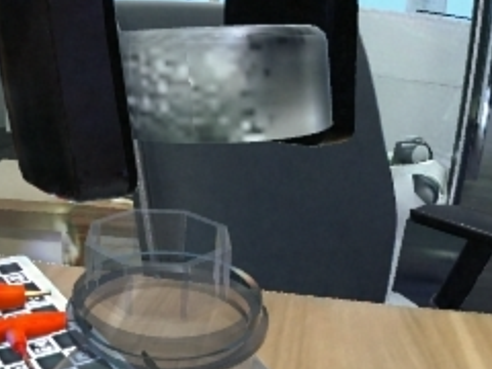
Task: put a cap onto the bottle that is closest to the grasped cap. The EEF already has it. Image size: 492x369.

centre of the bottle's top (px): (157, 234)
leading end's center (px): (221, 122)
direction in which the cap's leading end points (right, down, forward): [0.03, 0.95, 0.31]
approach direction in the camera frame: [-0.08, 0.93, 0.36]
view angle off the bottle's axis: 67 deg
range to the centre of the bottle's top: 8.4 cm
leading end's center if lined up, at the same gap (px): (162, 107)
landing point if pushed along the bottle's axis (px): (211, 259)
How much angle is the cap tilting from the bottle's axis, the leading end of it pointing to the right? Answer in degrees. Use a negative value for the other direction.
6
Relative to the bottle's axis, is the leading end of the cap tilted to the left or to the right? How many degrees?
right, 6 deg
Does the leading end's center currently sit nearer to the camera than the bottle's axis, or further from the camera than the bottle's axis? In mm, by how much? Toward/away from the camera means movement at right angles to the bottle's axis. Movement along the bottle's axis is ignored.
nearer, 7.2 mm
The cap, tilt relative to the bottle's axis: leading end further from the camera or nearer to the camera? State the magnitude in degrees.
nearer, 3 deg
